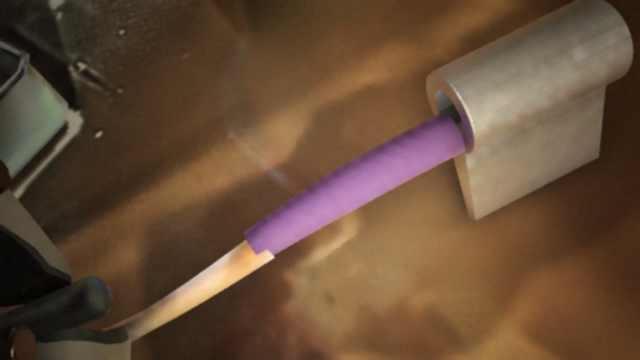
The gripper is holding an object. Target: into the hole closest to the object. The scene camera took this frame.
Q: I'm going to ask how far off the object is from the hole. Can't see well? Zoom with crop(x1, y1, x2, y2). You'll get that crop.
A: crop(300, 50, 490, 240)
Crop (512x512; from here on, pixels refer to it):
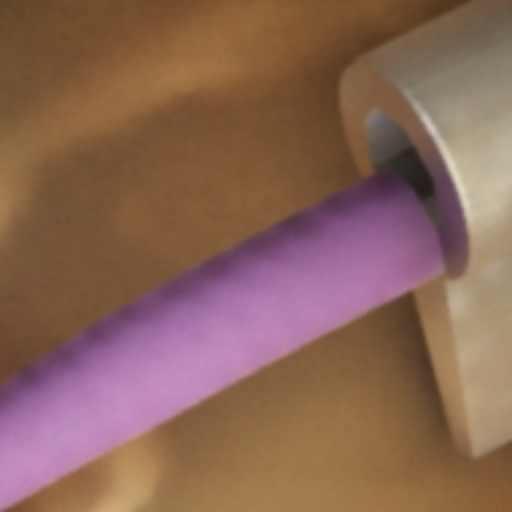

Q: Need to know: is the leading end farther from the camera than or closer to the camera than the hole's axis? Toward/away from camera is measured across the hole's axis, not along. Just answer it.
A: farther

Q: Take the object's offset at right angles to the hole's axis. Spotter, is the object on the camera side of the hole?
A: No
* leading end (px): (411, 222)
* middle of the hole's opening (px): (401, 173)
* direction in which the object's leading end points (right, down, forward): [0.89, -0.46, 0.03]
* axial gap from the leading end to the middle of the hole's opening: 0.7 mm
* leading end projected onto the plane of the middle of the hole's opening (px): (416, 219)
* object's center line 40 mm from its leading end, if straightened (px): (64, 398)
